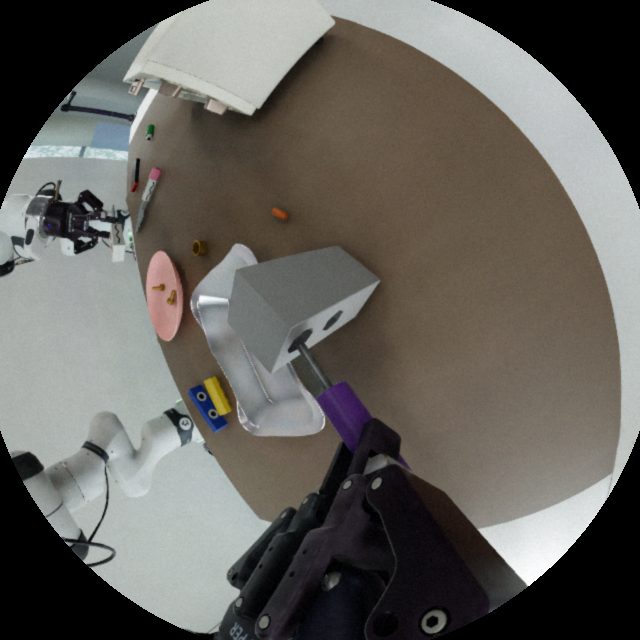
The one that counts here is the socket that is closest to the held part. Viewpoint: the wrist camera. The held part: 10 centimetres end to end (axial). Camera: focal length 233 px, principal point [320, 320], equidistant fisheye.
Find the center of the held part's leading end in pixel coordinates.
[300, 345]

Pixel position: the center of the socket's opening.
[300, 340]

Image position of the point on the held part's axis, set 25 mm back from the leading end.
[321, 376]

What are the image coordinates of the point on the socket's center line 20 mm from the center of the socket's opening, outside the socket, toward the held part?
[321, 361]

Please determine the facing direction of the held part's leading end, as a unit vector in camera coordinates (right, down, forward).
[-0.53, -0.70, 0.49]

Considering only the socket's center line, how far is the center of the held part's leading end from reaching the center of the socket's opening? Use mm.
4 mm

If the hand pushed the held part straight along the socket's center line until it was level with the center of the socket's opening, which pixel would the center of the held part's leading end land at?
[296, 340]

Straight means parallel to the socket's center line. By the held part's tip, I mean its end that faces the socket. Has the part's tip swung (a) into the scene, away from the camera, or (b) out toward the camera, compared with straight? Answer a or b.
a

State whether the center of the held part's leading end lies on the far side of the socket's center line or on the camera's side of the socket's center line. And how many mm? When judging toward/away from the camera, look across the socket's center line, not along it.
Unclear from this view: somewhere between 12 mm to the camera's side and 1 mm to the camera's side. I'd look again from closer, or from another side.

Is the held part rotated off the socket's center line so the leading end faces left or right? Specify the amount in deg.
10° right
